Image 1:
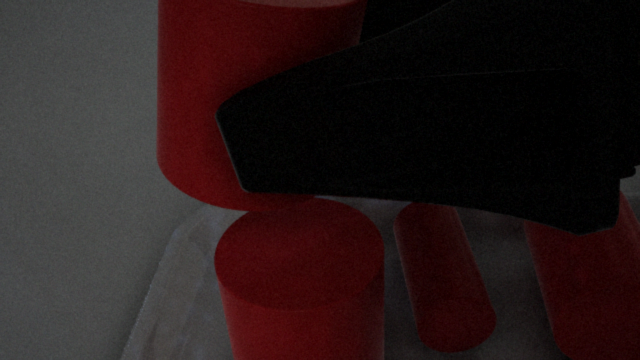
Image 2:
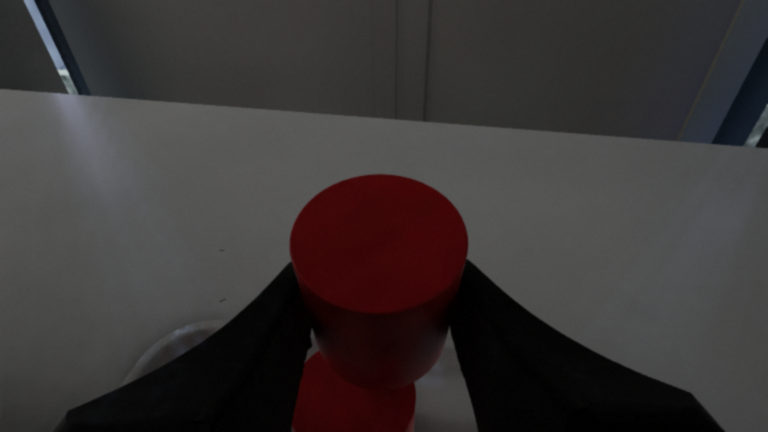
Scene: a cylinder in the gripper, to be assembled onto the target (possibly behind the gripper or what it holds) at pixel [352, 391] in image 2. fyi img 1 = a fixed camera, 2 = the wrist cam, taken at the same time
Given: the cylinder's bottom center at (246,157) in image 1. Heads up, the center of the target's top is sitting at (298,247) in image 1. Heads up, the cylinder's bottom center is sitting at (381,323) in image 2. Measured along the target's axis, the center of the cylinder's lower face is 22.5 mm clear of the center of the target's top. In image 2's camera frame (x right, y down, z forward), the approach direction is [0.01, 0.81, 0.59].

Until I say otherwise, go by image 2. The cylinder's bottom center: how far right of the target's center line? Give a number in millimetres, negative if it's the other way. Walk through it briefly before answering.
Bottom at (381,323), target at (352,391)
Gap along the axis ≈ 22.5 mm
Pushed straight on, it lands at (382,361)
Its miss has a component of 31.3 px right
Scale that way ≈ 2.74 px/mm
Offset = 31.3 / 2.74 = 11.4 mm
Answer: 11.4
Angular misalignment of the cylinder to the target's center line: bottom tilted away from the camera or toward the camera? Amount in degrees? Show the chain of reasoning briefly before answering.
Bottom at (381,323)
30 mm back along its center line: (379,274)
If it were straight, that would be at (379,258)
The difference has a component of 14.7 px toward the camera
At about 2.34 px/mm, that's 14.7 / 2.34 = 6.3 mm
Its back end leans asin(6.3 / 30) = 12° that way, so its bottom points away from the camera
Answer: 12° away
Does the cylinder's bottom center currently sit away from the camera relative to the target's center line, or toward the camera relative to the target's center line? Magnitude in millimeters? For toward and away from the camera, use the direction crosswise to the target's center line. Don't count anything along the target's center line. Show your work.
Image 2: bottom at (381,323), target at (352,391)
Image 1: bottom at (246,157), target at (298,247)
Let g be the gap along the axis, d the offset away from image 2's camera, and s the offset to the right in image 2
s ≈ 11.4 mm
In image 2 it looks 20.1 mm out along the axis: 0.51 g + 0.86 d - 0.06 s = 20.1
In image 1 it looks 24.3 mm out along the axis: 0.75 g - 0.01 d + 0.66 s = 24.3
Solving: g = 22.5 mm, d = 10.8 mm
Answer: 10.8 mm away
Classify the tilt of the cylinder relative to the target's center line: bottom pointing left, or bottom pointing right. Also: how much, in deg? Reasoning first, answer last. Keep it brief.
Bottom at (381,323)
30 mm back along its center line: (379,274)
If it were straight, that would be at (379,258)
The difference has a component of 1.7 px left
At about 3.39 px/mm, that's 1.7 / 3.39 = 0.5 mm
Its back end leans asin(0.5 / 30) = 1° that way, so its bottom points right
Answer: 1° right
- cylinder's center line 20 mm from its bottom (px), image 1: (253,88)
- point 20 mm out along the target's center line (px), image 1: (292,186)
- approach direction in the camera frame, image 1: [0.06, 0.81, 0.58]
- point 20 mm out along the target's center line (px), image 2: (348,357)
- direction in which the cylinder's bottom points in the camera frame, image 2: [0.01, 0.67, 0.74]
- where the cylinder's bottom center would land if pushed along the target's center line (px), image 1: (256,225)
